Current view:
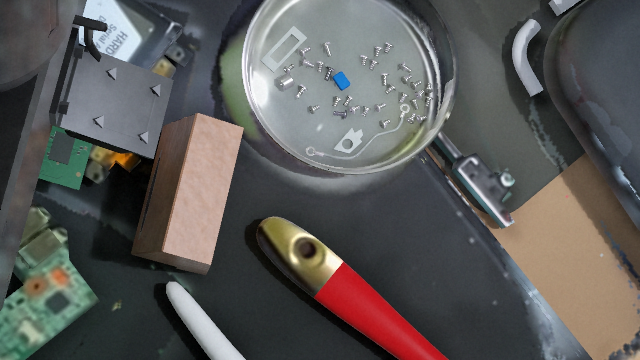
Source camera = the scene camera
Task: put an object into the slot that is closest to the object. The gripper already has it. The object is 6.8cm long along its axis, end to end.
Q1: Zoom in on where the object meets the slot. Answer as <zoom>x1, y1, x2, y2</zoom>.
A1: <zoom>10, 100, 230, 320</zoom>
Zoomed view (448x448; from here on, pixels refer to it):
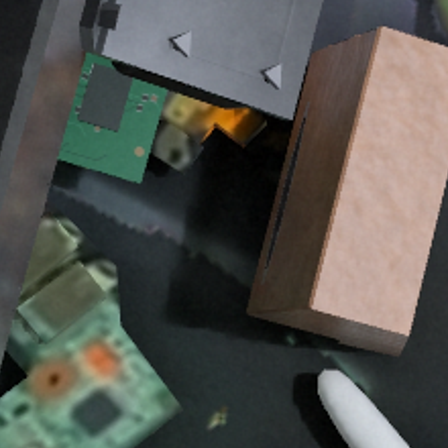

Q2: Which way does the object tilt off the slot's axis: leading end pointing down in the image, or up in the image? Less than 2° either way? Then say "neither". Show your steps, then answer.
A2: Leading end at (161, 110)
10 mm back along its center line: (111, 94)
If it were straight, that would be at (111, 95)
The difference has a component of 0.2 px up in the image
At about 5.2 px/mm, that's 0.2 / 5.2 = 0.0 mm
Its tail end leans asin(0.0 / 10) = 0° that way
=> neither

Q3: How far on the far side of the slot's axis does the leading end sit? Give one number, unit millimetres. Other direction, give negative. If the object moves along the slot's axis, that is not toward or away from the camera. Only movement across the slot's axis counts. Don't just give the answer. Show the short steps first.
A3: Leading end at (161, 110), slot at (285, 192)
Gap along the axis ≈ 26.8 mm
Pushed straight in, it lands at (289, 148)
Its miss has a component of 8.9 px away from the camera
Scale that way ≈ 1.43 px/mm
Offset = 8.9 / 1.43 = 6.2 mm
=> 6.2

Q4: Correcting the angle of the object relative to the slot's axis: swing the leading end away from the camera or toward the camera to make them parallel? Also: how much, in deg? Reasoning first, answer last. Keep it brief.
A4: Leading end at (161, 110)
10 mm back along its center line: (111, 94)
If it were straight, that would be at (111, 95)
The difference has a component of 1.0 px away from the camera
At about 1.11 px/mm, that's 1.0 / 1.11 = 0.9 mm
Its tail end leans asin(0.9 / 10) = 5° that way, so its leading end points toward the camera
=> away, 5°

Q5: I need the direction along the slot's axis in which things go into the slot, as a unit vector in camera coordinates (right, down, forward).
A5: [0.87, 0.28, 0.40]
